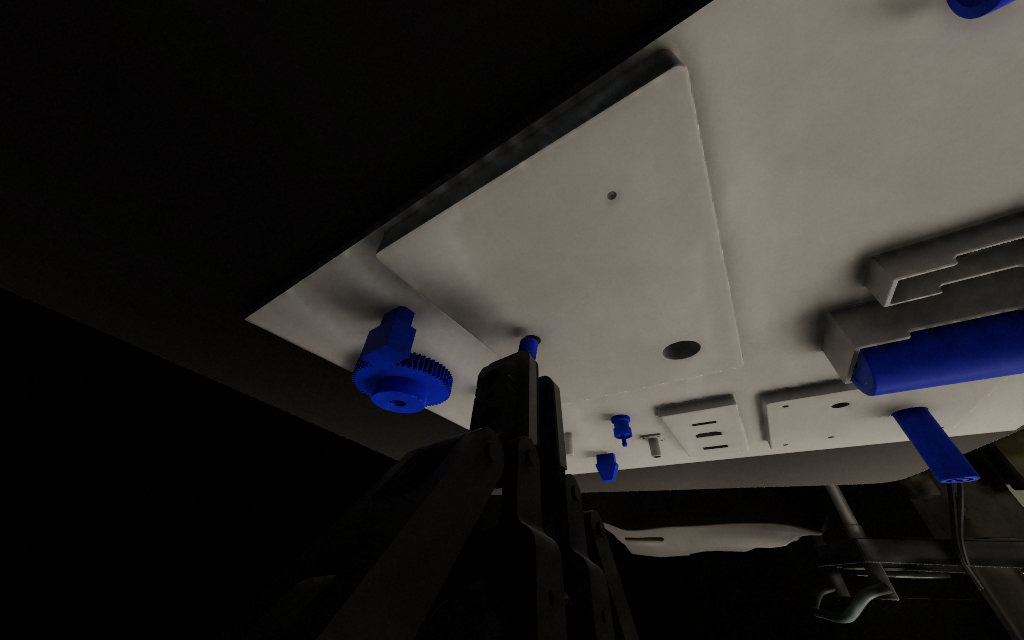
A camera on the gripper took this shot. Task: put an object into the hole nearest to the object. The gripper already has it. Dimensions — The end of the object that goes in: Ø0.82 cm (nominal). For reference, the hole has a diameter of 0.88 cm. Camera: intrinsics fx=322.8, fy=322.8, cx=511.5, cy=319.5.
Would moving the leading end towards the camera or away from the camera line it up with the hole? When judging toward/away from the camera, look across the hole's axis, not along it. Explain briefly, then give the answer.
Leading end at (529, 342), hole at (531, 340)
Gap along the axis ≈ 5.4 mm
Pushed straight in, it lands at (529, 333)
Its miss has a component of 7.6 px towards the camera
Scale that way ≈ 1.21 px/mm
Offset = 7.6 / 1.21 = 6.3 mm
Answer: away
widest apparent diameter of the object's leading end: 18 px
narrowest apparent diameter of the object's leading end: 11 px
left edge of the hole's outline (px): (521, 340)
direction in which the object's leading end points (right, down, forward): [0.18, -0.73, 0.66]
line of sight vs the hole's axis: 56 deg
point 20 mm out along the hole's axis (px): (531, 378)
